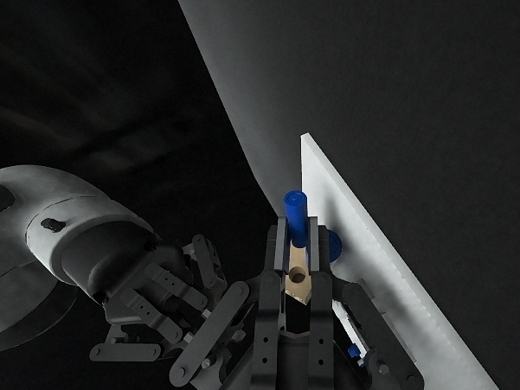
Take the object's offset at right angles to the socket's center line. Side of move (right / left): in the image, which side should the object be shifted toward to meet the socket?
Left
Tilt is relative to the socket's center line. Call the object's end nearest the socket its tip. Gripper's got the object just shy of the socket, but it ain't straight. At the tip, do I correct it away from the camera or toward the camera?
Away
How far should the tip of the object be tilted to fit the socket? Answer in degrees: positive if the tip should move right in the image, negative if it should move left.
+3.5°
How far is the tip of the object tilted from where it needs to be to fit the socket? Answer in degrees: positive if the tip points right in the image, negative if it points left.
-3.5°
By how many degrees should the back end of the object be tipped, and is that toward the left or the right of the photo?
3.5°, toward the left.
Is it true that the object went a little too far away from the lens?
Yes
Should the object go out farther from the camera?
No
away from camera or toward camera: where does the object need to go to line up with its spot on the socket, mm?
toward camera, 5.3 mm
